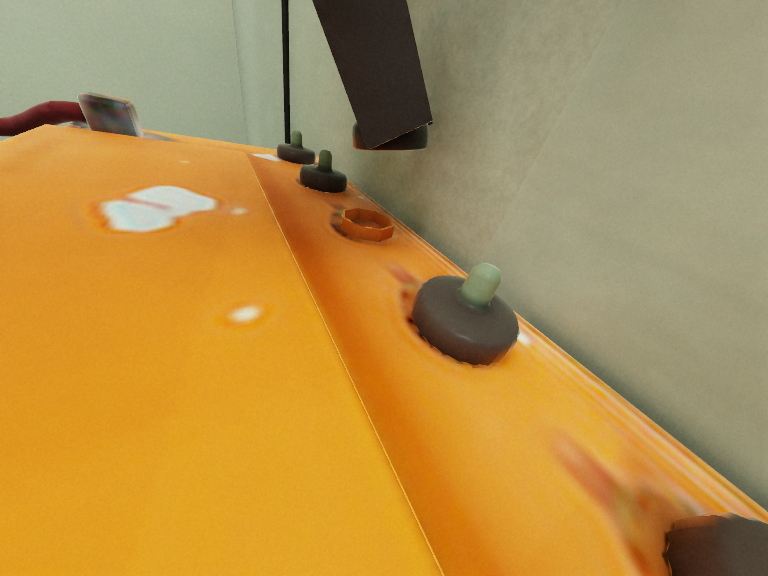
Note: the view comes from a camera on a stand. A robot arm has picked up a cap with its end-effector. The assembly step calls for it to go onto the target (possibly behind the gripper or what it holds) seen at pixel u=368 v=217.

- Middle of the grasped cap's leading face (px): (390, 148)
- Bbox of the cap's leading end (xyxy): [352, 146, 428, 151]
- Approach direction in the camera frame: [-0.22, 0.78, 0.58]
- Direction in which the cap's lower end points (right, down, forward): [0.00, 0.83, 0.56]
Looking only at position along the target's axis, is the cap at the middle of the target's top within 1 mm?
No
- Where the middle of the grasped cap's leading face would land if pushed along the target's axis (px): (375, 217)
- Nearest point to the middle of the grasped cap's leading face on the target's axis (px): (382, 146)
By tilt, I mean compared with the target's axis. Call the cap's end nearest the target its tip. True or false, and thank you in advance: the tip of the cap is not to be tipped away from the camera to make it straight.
False
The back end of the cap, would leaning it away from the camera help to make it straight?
No
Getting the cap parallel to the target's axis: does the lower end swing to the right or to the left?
Left
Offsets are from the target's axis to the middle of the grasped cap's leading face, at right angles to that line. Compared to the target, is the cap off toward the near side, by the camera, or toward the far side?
Toward the far side, 3.5 mm.
